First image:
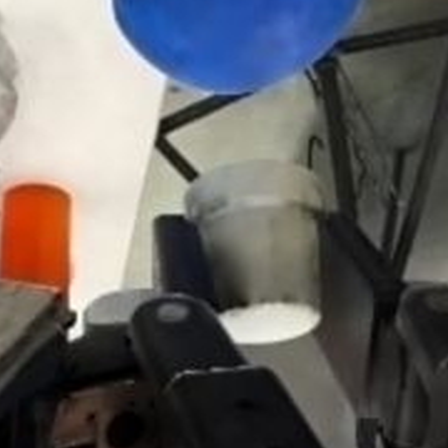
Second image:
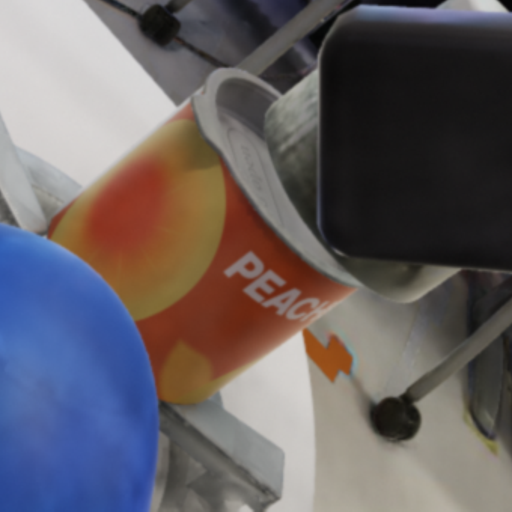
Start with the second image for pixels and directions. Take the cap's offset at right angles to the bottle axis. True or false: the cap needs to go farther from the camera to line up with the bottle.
False
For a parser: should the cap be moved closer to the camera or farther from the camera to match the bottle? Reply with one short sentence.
It should be moved closer to the camera.
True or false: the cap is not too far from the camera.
False
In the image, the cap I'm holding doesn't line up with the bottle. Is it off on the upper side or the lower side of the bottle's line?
lower
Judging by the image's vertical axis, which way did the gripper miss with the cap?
Down
